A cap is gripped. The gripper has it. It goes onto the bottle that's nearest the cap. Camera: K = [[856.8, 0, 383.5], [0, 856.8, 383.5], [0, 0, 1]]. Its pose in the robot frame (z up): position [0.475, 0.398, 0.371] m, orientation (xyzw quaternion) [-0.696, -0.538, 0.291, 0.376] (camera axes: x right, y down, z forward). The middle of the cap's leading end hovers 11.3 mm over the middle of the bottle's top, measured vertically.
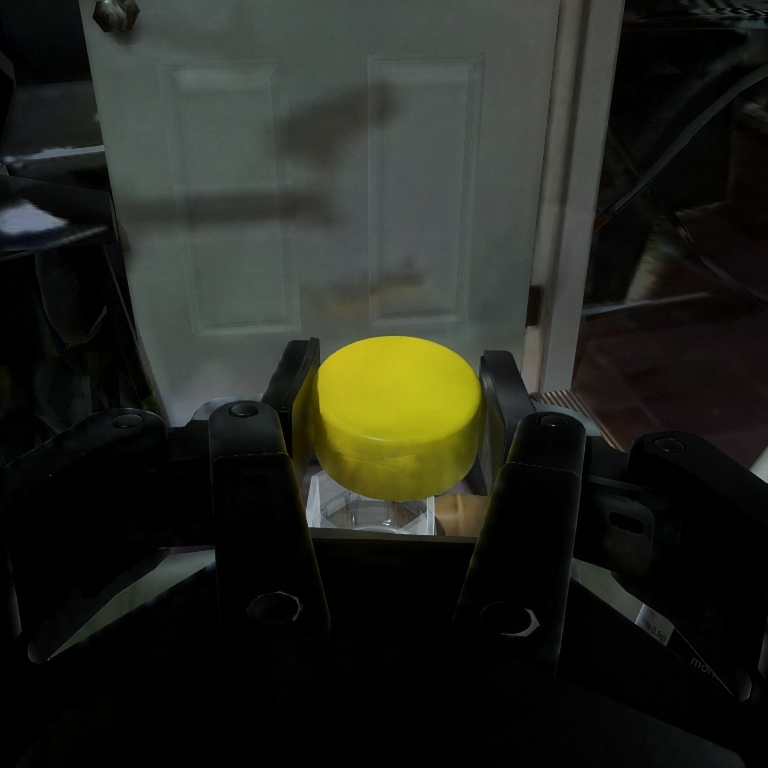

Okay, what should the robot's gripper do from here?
Tilt the cap's upper end 6 degrees away from the viewer, pivoting on its bottom. Move the cap 5 mm to the left and 3 mm toward the viewer. Then guide it straight on.
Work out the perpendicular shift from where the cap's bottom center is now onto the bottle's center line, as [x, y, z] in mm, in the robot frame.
[1.8, -5.9, 0.0]
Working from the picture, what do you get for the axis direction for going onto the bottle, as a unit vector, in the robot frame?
[0.00, 0.00, -1.00]
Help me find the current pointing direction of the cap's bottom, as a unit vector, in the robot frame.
[-0.10, 0.02, -0.99]
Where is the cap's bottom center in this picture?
(395, 442)
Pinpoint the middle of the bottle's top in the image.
(371, 493)
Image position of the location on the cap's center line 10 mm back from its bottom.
(396, 406)
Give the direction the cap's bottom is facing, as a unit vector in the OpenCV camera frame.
[-0.01, 0.78, 0.63]
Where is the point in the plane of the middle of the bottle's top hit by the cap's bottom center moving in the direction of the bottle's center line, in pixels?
(395, 483)
